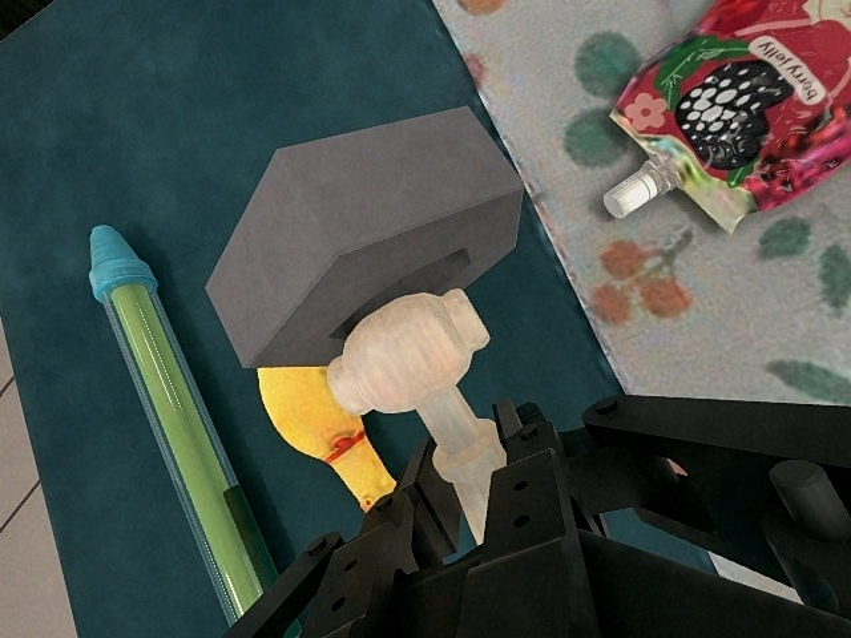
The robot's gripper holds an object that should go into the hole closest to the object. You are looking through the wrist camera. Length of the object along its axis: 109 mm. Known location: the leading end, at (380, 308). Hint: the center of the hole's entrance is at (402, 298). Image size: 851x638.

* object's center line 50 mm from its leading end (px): (464, 442)
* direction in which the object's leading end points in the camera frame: [-0.51, -0.84, -0.17]
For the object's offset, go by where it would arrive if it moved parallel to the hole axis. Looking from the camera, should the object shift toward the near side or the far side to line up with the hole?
Far side
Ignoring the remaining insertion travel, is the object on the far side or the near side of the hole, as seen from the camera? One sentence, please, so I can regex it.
It is on the near side.
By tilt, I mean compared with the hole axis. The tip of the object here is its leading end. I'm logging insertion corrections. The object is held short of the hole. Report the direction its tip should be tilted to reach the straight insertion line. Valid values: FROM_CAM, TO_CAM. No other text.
FROM_CAM
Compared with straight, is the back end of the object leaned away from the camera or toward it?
Away from the camera
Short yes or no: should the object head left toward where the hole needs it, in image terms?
No
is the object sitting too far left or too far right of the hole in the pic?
too far left
